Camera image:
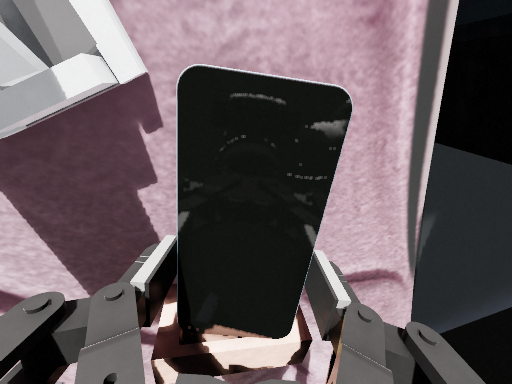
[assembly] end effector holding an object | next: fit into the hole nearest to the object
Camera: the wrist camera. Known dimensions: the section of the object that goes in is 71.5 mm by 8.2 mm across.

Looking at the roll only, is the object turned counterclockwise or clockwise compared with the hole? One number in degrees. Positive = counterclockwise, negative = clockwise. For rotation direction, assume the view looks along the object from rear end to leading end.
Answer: -10

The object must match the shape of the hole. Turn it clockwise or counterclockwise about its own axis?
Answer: Counterclockwise

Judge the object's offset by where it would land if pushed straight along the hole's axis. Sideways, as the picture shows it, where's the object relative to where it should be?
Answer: Too far left
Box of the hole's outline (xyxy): [178, 318, 291, 345]
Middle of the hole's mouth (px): (237, 330)
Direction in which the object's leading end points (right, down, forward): [-0.14, 0.93, 0.35]
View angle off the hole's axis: 28 degrees
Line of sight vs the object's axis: 35 degrees
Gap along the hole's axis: 1 mm

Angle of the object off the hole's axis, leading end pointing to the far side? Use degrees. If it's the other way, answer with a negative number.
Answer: -7
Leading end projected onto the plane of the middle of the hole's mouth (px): (234, 331)
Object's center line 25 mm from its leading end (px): (238, 302)
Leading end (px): (234, 330)
